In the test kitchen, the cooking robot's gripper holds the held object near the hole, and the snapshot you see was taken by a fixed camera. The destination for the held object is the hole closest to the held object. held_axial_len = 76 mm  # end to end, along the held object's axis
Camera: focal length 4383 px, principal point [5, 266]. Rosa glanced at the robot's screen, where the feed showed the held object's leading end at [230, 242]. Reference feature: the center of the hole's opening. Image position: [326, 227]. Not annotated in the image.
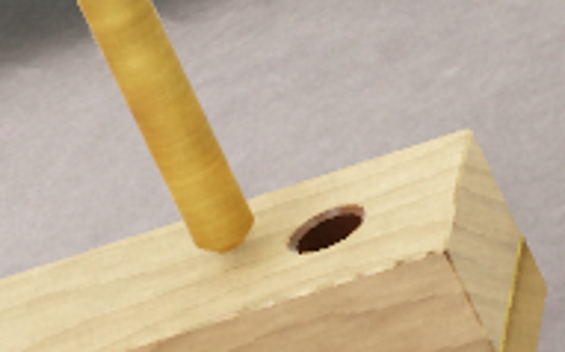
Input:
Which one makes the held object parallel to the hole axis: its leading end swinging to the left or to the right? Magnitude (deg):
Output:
right, 1°

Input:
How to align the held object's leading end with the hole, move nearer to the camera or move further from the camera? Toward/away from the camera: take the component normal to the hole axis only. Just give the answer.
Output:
nearer

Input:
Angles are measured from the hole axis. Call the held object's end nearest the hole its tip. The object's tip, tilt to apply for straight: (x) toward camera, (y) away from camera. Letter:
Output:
x

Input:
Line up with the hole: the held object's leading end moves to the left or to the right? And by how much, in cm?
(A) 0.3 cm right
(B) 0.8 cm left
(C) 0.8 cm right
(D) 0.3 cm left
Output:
C

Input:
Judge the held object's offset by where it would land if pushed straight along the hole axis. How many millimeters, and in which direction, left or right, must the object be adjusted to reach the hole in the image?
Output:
8 mm, right

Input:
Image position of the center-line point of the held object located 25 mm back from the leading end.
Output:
[122, 17]

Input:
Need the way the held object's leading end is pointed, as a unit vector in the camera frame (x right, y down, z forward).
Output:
[0.41, 0.80, 0.45]

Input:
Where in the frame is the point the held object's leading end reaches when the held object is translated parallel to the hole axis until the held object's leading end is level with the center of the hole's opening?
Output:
[237, 258]

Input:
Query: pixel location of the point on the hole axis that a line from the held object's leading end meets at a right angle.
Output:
[318, 212]
